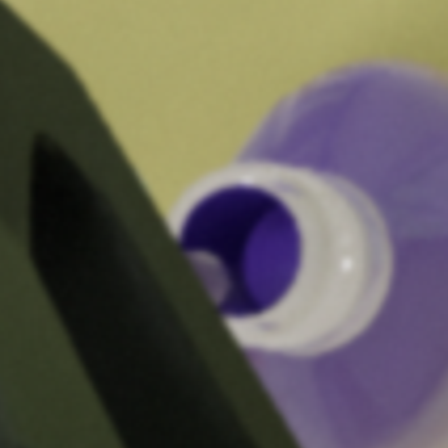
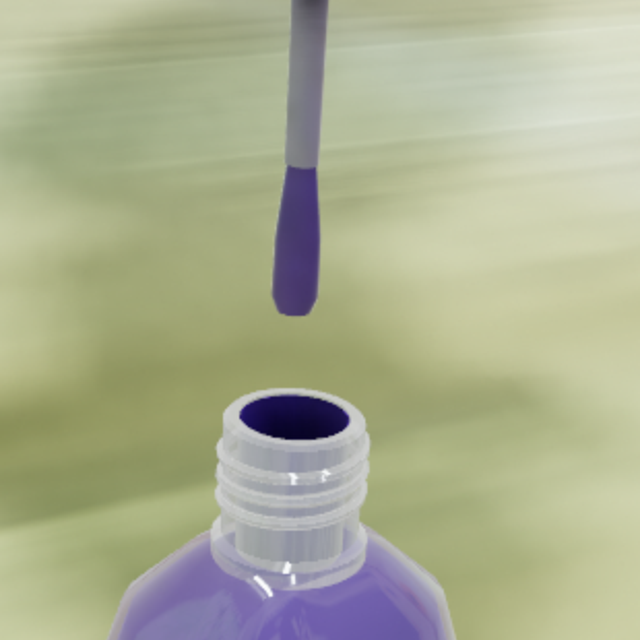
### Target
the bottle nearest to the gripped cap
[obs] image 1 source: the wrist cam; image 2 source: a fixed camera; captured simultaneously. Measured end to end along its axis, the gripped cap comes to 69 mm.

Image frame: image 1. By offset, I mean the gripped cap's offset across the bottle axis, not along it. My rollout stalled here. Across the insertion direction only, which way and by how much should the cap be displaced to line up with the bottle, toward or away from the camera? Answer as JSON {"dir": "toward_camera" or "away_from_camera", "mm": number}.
{"dir": "away_from_camera", "mm": 2}
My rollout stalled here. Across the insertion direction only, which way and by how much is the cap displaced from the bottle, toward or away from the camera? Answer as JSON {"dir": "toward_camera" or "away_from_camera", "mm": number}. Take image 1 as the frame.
{"dir": "toward_camera", "mm": 2}
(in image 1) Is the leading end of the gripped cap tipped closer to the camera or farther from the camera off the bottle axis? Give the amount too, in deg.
0°
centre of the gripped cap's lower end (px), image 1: (209, 283)
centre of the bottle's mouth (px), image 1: (238, 250)
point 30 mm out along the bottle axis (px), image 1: (56, 219)
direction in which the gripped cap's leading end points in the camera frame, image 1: [0.38, 0.03, 0.92]
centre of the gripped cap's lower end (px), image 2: (293, 311)
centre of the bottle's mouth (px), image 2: (295, 415)
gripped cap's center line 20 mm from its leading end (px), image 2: (306, 67)
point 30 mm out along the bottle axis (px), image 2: (312, 54)
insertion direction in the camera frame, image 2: [-0.09, 0.86, 0.50]
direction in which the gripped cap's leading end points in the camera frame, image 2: [-0.09, 0.87, 0.49]
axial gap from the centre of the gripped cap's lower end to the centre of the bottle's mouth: 8 mm
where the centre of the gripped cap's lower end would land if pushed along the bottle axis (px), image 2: (289, 401)
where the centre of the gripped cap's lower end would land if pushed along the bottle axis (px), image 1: (253, 290)
